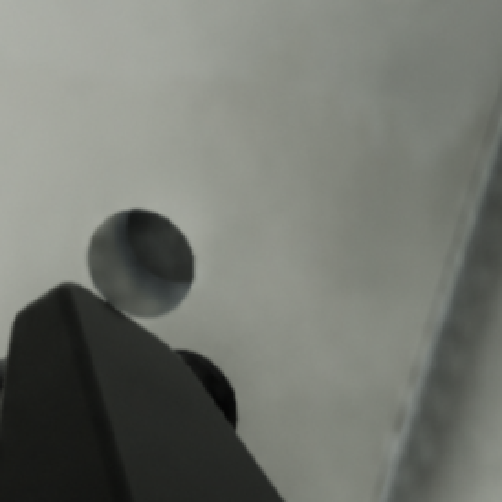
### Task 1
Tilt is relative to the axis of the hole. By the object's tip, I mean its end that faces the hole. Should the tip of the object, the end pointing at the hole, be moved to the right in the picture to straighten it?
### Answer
No

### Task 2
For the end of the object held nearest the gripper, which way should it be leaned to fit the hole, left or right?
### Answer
right

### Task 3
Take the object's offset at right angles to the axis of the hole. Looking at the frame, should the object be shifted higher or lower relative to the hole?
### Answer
Higher

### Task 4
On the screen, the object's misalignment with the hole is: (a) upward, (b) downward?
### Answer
(b) downward

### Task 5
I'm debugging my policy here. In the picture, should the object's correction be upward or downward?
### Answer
Upward

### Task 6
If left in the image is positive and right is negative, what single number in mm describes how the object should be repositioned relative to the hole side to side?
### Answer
+9.7 mm

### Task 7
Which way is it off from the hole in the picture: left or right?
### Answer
Right

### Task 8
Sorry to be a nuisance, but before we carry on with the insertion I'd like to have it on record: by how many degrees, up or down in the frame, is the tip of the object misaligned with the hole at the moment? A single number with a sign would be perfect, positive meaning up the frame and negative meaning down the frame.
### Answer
-10°

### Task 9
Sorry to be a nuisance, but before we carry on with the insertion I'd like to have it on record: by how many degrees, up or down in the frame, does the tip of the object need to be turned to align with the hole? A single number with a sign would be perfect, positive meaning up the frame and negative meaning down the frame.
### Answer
+10°

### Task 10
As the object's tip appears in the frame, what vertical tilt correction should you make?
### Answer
Tip tilted up
